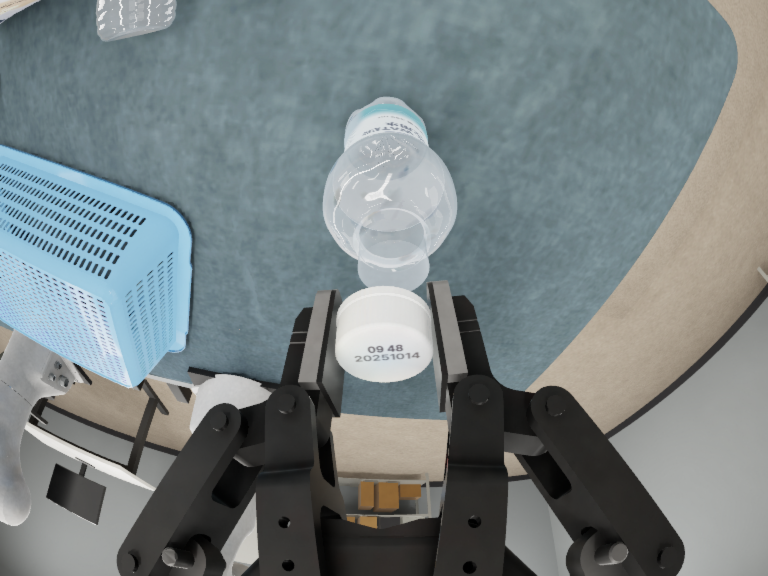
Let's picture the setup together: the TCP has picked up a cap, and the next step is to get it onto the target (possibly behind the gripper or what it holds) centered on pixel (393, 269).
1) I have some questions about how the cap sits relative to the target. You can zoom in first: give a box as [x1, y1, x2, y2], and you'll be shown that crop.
[310, 200, 490, 380]
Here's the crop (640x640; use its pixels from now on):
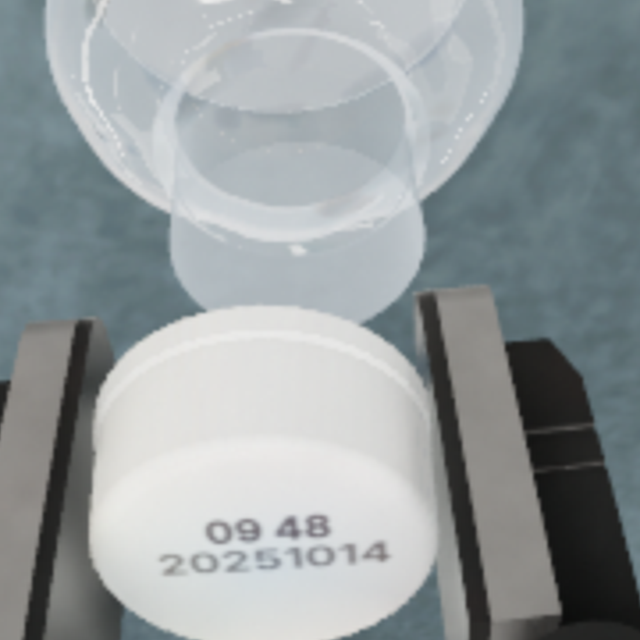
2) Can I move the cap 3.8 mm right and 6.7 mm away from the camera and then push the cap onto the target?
No. That move goes the wrong way. Move the cap 3.8 mm right and 6.7 mm towards the camera. Then guide it straight on.
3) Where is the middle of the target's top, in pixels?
(297, 246)
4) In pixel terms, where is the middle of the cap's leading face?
(263, 429)
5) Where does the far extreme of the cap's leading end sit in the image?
(268, 531)
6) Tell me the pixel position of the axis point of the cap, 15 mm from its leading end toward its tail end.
(263, 564)
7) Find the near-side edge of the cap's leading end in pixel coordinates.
(256, 303)
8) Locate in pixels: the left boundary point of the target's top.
(168, 251)
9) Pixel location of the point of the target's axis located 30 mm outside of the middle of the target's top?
(310, 493)
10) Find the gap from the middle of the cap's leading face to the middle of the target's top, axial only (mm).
17.3 mm
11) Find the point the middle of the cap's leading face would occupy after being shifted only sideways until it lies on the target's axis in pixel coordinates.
(304, 376)
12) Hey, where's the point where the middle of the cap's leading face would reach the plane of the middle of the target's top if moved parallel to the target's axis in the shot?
(260, 298)
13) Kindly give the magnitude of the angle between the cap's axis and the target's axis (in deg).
2°
